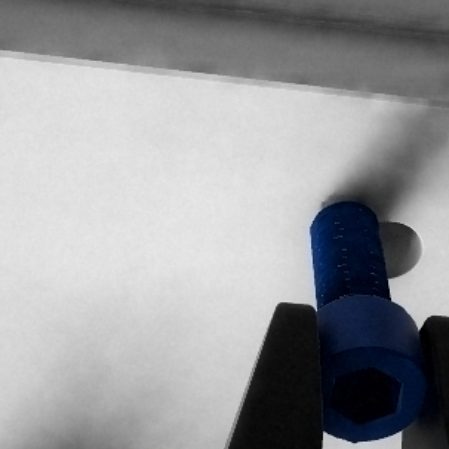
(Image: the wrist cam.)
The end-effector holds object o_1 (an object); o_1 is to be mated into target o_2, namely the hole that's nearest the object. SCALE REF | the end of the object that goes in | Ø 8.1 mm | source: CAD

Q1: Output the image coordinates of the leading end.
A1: [344, 226]
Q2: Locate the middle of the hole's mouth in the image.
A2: [384, 251]
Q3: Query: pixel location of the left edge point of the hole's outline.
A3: [347, 255]
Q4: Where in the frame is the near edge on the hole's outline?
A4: [381, 222]
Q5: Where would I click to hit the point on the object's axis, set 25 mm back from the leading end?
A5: [362, 373]
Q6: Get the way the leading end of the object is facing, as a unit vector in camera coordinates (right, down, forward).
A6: [-0.06, -0.46, 0.88]
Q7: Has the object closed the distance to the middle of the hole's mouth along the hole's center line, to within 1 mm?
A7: yes
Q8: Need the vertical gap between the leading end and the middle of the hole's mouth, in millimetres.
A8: 0.6 mm
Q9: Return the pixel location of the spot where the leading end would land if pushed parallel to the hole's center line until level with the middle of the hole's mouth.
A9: [344, 223]
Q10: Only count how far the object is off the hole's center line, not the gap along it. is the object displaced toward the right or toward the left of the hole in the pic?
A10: toward the left
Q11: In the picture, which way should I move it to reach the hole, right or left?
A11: right
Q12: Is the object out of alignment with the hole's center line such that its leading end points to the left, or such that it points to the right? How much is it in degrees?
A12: left, 1.1 degrees
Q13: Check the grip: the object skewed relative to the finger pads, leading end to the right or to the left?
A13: right
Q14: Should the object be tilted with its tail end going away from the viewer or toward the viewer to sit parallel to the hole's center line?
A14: away
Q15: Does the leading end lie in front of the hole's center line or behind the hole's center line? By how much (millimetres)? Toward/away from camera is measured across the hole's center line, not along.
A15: in front, 5.1 mm
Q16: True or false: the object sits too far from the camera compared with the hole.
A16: False
